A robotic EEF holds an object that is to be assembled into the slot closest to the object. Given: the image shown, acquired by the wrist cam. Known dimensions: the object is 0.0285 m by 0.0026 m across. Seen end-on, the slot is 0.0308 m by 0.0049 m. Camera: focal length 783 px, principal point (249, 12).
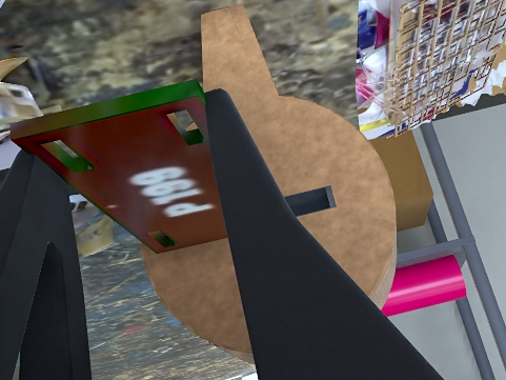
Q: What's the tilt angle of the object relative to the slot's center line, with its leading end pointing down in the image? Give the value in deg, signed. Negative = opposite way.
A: -1

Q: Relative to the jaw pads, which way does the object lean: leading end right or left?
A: right

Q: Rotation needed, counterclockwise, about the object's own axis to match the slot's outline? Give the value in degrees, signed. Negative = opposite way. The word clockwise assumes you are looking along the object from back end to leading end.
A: 1

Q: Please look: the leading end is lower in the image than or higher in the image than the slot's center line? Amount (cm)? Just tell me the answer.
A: 0.46 cm lower

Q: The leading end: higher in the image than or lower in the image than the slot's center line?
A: lower

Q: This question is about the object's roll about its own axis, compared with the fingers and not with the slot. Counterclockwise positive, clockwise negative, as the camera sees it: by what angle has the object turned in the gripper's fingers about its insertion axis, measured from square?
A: -2°

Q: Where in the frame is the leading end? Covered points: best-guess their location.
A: (214, 235)

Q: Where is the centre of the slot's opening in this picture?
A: (264, 213)

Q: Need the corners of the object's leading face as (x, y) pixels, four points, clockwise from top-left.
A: (155, 243), (273, 216), (275, 227), (156, 254)

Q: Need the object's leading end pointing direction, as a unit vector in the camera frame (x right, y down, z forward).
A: [0.17, 0.47, 0.86]

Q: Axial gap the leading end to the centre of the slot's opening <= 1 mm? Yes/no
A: yes

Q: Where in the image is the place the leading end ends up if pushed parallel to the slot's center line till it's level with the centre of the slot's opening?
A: (215, 235)
